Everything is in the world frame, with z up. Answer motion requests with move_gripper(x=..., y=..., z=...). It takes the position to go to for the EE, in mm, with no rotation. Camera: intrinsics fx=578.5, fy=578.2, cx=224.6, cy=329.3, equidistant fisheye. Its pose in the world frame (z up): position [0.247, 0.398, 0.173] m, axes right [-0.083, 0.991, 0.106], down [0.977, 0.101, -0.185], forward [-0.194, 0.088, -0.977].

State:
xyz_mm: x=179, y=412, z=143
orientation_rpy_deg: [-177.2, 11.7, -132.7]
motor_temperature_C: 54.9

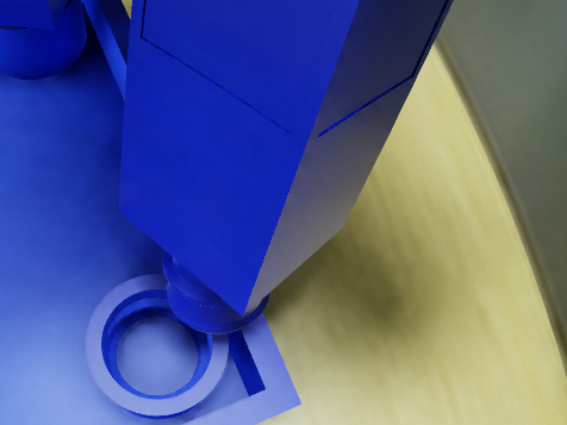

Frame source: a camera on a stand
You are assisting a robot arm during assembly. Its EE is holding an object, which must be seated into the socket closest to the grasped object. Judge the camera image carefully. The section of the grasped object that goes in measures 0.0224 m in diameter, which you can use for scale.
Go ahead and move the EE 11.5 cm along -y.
move_gripper(x=179, y=297, z=143)

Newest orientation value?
[-177.2, 11.7, -132.7]

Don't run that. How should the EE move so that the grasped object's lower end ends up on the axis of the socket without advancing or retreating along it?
move_gripper(x=190, y=401, z=143)
